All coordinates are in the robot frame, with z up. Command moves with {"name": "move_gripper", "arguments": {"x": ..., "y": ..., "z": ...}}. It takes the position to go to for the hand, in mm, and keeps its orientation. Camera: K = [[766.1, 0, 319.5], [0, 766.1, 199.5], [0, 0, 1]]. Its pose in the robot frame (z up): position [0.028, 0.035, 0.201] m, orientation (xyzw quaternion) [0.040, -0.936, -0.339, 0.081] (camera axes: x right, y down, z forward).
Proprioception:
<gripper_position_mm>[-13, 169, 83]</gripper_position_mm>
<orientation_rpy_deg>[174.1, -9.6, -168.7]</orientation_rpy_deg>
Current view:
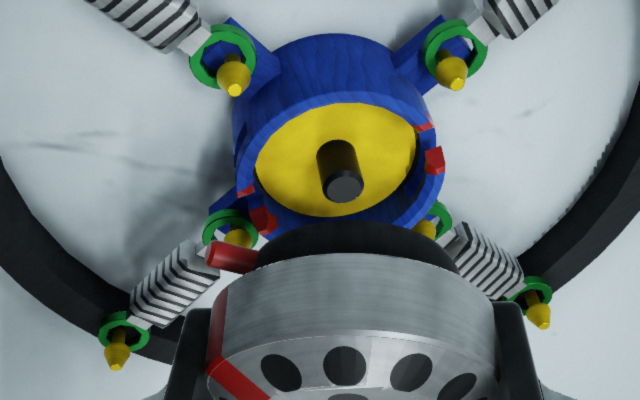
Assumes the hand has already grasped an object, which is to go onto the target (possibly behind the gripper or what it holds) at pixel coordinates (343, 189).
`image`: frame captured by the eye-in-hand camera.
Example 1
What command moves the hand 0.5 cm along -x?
{"name": "move_gripper", "arguments": {"x": -18, "y": 169, "z": 83}}
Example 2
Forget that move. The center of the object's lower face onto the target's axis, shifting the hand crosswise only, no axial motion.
{"name": "move_gripper", "arguments": {"x": -18, "y": 177, "z": 83}}
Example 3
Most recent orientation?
[174.1, -9.6, -168.7]
